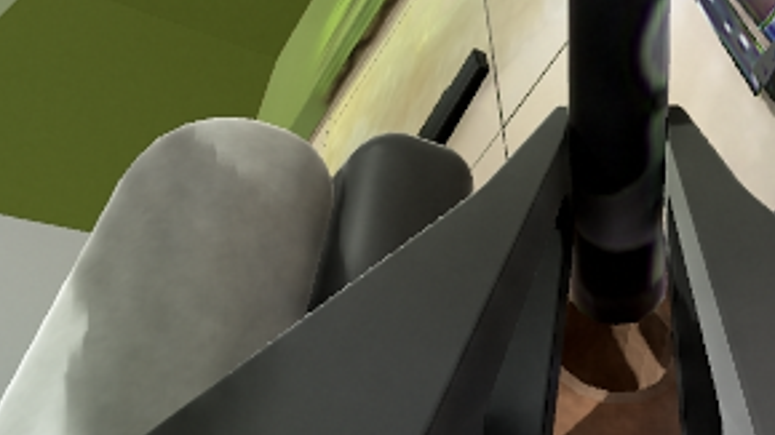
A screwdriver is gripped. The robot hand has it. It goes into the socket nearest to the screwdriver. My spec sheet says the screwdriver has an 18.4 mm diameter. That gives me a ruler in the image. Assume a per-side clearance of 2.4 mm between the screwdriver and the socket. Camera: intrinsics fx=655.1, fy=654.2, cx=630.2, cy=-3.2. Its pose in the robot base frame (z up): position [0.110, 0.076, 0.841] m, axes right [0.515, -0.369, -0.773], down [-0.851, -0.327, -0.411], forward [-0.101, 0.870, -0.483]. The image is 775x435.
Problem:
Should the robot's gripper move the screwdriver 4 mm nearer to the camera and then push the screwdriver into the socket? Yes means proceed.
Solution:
No. Swing the screwdriver's back end 8° to the right and 9° further from the camera, pivoting on its leading end. Then make that move, and slide it straight in.

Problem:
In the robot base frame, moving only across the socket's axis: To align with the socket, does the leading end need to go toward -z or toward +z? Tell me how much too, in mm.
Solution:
+z, 1 mm

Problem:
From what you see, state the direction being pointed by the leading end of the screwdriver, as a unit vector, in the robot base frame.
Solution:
[-0.82, 0.07, -0.57]

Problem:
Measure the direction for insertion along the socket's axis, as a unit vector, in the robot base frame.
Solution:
[-0.92, 0.00, -0.39]

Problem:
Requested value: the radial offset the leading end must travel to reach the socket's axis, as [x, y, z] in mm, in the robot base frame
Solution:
[-0.4, -3.6, 1.0]
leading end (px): [617, 288]
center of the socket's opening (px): [612, 338]
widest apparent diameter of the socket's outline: 126 px
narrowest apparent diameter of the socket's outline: 97 px
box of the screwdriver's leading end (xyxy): [570, 251, 665, 329]
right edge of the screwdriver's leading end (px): [666, 294]
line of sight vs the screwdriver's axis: 41°
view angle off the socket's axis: 46°
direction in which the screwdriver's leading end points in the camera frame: [-0.01, 0.91, 0.42]
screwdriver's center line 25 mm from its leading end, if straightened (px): [640, 173]
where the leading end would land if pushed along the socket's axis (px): [610, 322]
